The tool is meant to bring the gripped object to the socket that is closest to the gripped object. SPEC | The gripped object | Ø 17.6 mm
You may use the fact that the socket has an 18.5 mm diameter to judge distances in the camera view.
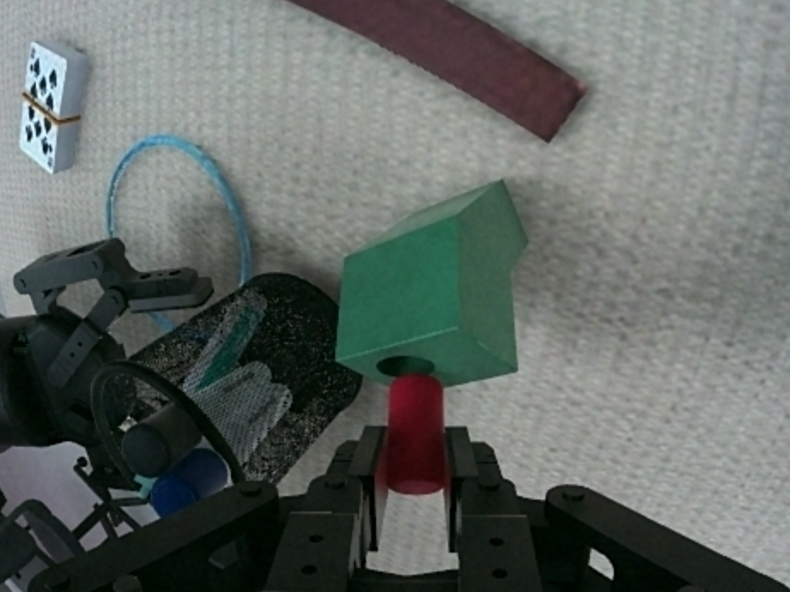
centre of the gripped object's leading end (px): [416, 385]
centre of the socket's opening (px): [405, 367]
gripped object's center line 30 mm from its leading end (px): [416, 473]
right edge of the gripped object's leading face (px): [443, 385]
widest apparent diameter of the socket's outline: 59 px
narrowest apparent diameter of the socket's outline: 22 px
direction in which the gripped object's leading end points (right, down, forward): [-0.02, -0.81, 0.58]
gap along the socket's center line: 3 mm
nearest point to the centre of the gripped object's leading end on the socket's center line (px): [405, 376]
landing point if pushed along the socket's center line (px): [416, 376]

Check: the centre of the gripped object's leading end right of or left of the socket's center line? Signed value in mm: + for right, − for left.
3

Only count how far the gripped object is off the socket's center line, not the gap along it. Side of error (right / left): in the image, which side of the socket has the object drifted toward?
Right

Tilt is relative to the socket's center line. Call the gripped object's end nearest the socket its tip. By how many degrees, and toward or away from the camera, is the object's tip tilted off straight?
10 degrees, away from the camera.

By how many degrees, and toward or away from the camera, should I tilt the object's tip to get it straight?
10 degrees, toward the camera.

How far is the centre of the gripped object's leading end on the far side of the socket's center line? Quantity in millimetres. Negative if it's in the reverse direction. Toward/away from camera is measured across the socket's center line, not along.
8

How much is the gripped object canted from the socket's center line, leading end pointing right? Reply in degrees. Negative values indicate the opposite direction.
0
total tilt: 10 degrees
